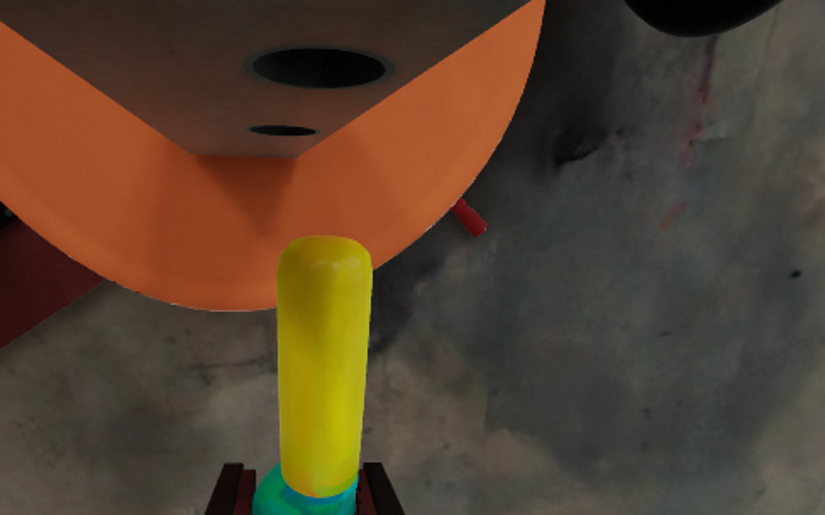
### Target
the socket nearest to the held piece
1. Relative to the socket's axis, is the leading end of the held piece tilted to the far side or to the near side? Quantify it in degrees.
9° to the near side

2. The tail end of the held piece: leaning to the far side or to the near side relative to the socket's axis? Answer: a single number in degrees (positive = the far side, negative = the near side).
9

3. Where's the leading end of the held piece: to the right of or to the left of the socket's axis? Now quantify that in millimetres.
1.5 mm right

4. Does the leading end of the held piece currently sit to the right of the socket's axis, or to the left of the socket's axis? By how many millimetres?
1.5 mm right

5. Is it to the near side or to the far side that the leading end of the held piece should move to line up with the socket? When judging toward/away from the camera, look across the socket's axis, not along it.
Far side

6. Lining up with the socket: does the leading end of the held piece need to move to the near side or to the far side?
Far side

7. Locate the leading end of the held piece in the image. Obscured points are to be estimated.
(325, 240)

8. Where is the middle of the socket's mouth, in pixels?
(319, 71)

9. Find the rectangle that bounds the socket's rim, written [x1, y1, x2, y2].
[252, 48, 385, 87]

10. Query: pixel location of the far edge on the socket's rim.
(319, 87)

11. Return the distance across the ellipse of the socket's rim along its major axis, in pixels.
133

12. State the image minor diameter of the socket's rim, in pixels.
39

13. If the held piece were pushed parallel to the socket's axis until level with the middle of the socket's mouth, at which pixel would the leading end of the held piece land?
(329, 63)

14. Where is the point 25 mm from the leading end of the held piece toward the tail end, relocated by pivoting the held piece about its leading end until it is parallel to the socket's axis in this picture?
(321, 384)

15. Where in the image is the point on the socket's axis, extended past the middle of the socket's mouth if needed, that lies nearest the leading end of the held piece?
(316, 237)
